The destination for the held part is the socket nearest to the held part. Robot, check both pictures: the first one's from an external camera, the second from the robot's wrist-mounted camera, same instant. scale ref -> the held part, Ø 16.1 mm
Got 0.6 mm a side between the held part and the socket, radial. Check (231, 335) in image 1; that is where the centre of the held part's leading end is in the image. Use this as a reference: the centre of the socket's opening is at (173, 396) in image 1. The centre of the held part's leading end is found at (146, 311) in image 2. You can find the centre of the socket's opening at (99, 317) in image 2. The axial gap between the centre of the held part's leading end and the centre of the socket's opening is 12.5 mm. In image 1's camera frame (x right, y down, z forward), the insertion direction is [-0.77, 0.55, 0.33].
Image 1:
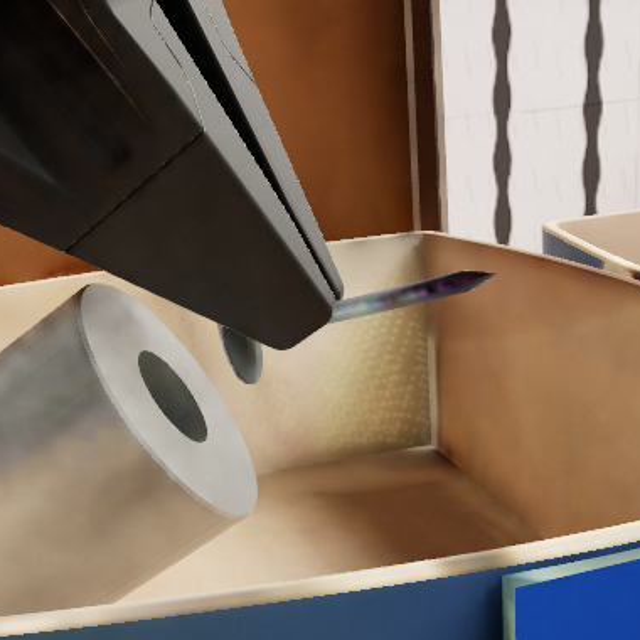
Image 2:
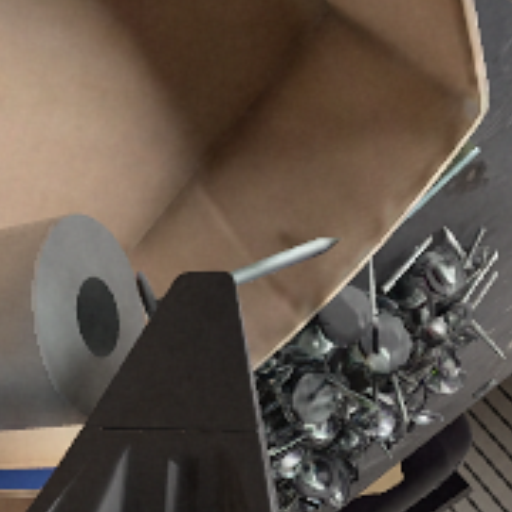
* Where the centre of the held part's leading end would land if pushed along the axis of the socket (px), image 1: (169, 380)
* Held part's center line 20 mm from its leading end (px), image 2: (242, 275)
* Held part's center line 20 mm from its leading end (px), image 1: (355, 305)

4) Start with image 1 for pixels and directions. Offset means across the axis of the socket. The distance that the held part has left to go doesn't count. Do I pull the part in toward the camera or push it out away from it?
Pull it in toward the camera, 2.8 mm.

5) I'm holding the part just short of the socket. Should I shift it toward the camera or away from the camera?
I should shift it toward the camera.
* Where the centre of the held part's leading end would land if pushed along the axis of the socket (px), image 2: (90, 319)
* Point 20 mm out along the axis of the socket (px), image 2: (188, 303)

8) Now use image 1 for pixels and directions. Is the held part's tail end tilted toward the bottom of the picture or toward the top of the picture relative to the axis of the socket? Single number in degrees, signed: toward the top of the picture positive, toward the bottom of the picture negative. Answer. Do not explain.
-21

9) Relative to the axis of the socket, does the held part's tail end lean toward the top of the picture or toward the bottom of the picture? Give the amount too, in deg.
21 deg down

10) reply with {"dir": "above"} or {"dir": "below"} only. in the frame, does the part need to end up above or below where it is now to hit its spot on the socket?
{"dir": "below"}
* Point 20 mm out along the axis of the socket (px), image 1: (276, 322)

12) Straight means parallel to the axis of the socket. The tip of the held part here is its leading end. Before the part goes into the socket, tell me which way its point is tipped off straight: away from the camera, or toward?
Away

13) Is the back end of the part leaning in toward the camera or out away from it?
toward
